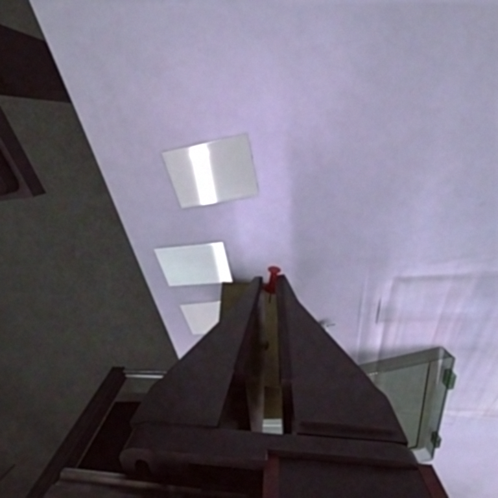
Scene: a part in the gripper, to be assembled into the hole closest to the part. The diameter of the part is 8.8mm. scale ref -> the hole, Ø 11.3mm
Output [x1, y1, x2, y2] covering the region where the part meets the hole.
[200, 260, 340, 400]
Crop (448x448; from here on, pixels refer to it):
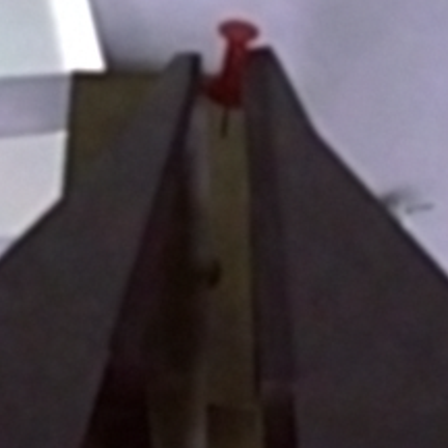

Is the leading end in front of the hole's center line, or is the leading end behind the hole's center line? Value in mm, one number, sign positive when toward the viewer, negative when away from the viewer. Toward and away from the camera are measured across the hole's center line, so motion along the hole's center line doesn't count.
2

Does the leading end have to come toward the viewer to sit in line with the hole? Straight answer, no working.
No

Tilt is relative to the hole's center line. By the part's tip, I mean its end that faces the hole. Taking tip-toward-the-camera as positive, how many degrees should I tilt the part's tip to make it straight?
-4.8 degrees

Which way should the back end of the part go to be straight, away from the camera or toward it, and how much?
Toward the camera, 4.8 degrees.

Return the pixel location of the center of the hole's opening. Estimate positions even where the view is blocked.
(193, 268)

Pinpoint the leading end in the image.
(222, 141)

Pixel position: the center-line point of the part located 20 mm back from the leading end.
(237, 39)

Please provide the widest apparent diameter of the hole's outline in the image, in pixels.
58 px

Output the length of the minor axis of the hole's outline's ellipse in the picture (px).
47 px

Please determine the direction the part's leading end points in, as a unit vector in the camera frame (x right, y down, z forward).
[-0.08, 0.91, 0.40]

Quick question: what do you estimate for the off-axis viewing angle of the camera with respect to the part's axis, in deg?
53.8 degrees

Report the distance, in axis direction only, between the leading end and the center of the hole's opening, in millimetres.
35 mm

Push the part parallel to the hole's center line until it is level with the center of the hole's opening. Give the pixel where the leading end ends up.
(202, 277)
